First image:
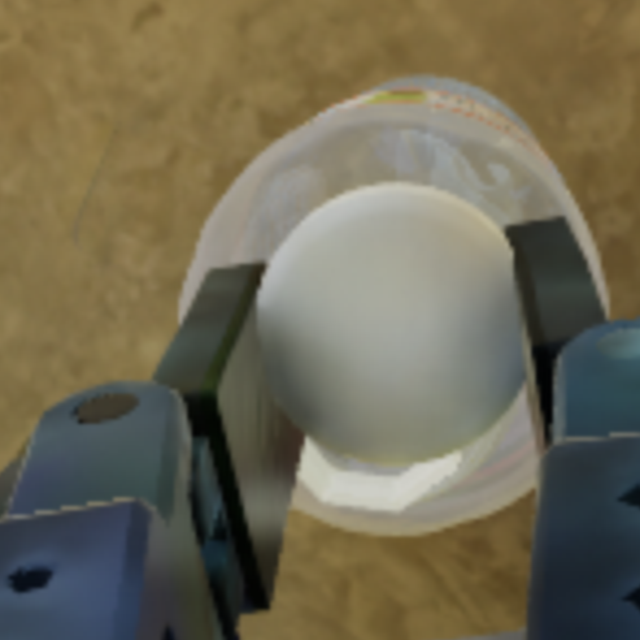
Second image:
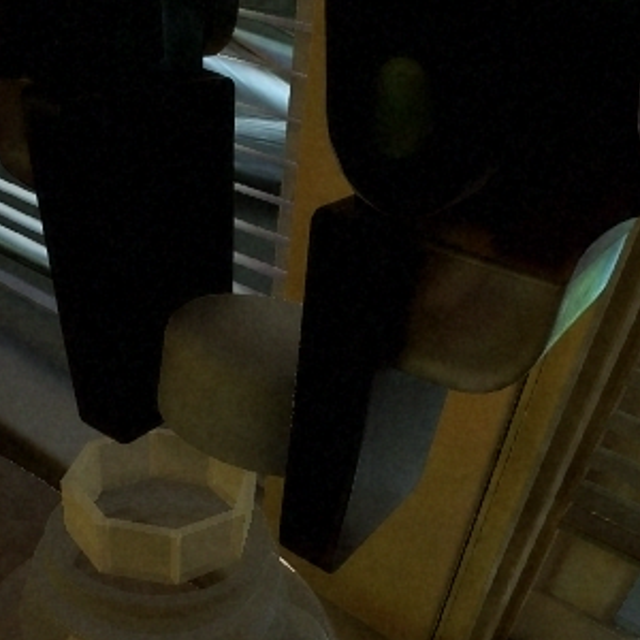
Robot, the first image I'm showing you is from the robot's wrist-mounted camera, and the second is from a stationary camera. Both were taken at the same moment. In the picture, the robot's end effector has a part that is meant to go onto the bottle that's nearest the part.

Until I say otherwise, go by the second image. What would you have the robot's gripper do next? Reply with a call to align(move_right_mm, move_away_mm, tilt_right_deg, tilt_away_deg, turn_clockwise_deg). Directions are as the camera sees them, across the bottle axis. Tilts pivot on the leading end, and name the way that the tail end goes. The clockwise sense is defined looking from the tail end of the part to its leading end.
align(-12.6, -6.4, -4, -2, 0)
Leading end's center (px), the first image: (397, 316)
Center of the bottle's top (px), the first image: (368, 420)
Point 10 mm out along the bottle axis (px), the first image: (360, 450)
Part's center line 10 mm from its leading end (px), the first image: (394, 333)
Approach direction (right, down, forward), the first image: [0.03, -0.16, 0.99]
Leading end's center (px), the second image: (272, 416)
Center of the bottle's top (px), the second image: (163, 476)
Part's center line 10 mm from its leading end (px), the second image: (287, 342)
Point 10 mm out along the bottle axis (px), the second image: (164, 403)
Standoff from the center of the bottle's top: 6.1 mm
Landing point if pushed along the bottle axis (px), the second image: (267, 456)
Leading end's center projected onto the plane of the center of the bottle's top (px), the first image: (400, 303)
